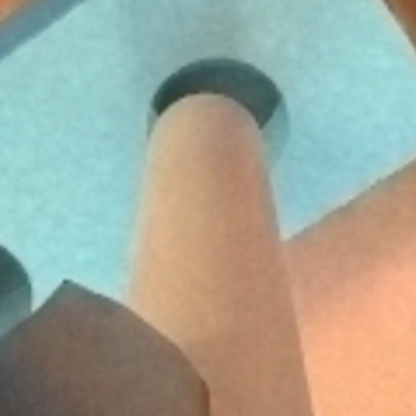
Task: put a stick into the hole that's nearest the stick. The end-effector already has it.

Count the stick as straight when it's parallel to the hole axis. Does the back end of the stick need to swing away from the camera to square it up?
Yes

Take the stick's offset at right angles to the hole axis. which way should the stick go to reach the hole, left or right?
right

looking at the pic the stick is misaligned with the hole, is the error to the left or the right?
to the left

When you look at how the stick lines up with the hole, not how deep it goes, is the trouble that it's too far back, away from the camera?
Yes

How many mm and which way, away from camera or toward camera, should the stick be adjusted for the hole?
2 mm toward the camera.

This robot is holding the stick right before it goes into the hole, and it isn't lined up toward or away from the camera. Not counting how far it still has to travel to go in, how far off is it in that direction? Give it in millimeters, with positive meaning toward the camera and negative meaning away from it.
-2 mm
